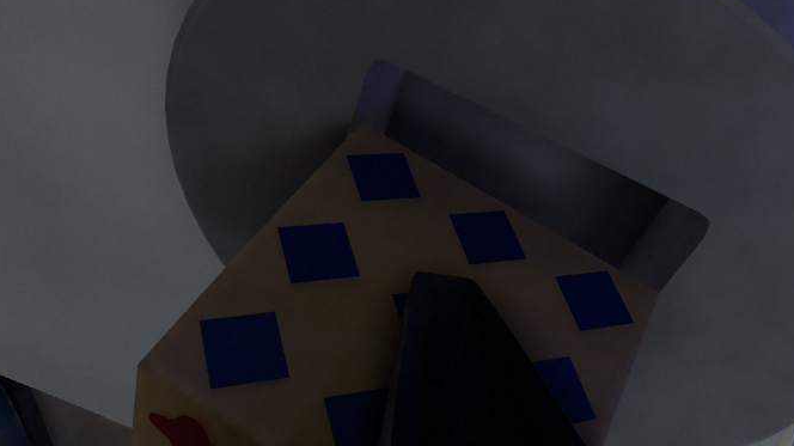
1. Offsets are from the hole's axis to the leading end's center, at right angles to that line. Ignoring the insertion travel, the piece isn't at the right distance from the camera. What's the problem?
It's too far from the camera.
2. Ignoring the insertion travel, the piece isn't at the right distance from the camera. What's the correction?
Bring it closer to the camera.
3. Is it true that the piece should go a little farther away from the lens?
No
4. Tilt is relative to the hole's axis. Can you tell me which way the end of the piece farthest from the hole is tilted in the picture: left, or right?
Left
